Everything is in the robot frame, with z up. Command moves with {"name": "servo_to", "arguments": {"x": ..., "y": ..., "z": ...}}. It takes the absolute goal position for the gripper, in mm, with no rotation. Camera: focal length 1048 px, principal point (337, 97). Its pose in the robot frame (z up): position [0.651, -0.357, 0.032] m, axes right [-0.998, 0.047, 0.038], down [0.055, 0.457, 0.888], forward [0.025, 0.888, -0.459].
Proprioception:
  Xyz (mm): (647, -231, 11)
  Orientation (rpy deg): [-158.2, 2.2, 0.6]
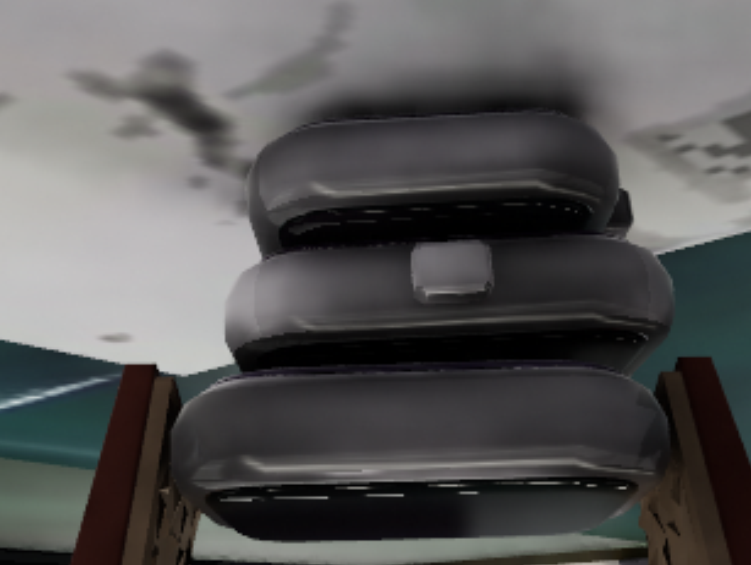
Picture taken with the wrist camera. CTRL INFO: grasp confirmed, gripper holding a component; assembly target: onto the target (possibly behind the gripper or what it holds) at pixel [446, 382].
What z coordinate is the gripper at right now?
11

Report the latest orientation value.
[-158.2, 2.2, 0.6]
